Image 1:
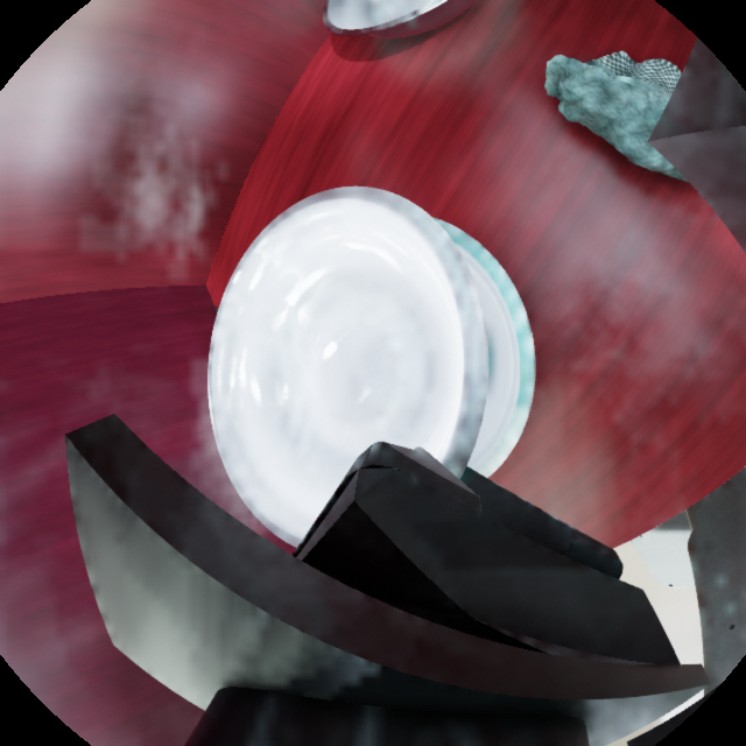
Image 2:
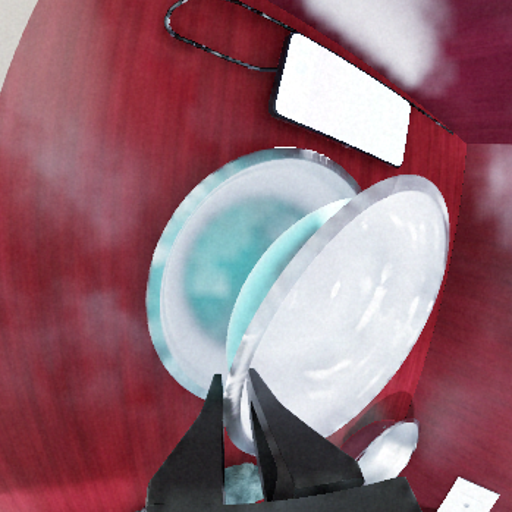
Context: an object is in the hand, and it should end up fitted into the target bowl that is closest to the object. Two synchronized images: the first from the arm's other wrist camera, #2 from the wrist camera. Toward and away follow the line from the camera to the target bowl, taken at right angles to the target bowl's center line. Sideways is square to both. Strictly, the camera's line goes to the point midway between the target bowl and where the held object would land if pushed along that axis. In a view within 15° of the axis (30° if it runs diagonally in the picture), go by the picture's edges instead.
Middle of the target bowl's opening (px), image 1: [378, 365]
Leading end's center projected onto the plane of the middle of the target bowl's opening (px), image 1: [376, 366]
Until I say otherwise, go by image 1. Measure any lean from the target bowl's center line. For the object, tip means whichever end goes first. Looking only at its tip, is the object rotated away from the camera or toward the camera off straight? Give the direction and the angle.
Away from the camera, 5°
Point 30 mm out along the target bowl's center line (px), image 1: [346, 373]
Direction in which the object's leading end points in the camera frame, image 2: [-0.61, -0.27, 0.75]
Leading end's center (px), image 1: [354, 372]
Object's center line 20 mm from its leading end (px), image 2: [331, 313]
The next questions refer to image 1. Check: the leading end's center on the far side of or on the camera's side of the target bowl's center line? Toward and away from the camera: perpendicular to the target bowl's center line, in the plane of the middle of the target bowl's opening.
Far side
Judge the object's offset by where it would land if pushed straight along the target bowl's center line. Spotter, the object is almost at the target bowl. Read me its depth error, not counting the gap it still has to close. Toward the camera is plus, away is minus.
-2 mm
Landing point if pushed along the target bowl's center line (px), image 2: [288, 287]
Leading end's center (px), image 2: [308, 297]
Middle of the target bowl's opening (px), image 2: [288, 290]
